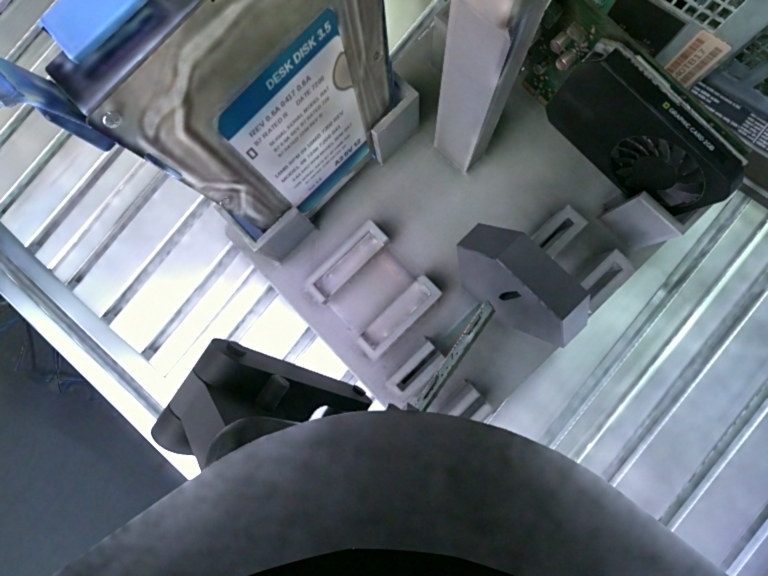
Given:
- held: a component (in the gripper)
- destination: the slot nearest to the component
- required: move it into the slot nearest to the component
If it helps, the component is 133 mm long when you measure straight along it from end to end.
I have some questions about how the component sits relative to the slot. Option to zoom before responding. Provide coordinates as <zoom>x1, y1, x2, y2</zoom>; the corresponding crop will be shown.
<zoom>300, 190, 550, 440</zoom>
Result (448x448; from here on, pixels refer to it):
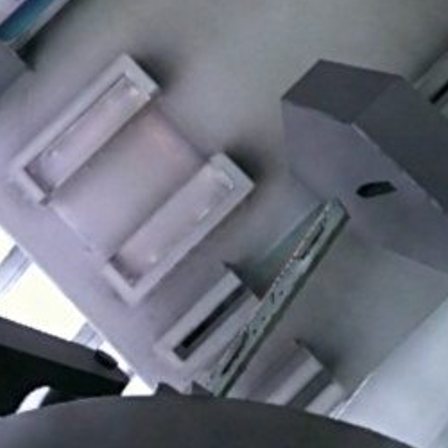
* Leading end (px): (341, 205)
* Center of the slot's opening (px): (372, 189)
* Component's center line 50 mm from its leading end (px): (232, 363)
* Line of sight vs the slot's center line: 76.8°
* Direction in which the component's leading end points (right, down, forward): [0.52, -0.84, -0.19]
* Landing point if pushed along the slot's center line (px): (364, 182)
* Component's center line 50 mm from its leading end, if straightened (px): (197, 347)
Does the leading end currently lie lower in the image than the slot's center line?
No
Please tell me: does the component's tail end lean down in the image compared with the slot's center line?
Yes
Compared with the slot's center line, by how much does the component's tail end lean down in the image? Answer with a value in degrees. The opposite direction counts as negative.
10.4
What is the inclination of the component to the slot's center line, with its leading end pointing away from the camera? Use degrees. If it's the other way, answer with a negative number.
-14.6
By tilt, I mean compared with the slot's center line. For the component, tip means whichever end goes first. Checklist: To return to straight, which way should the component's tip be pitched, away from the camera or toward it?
The tip should be pitched 14.6° away from the camera.
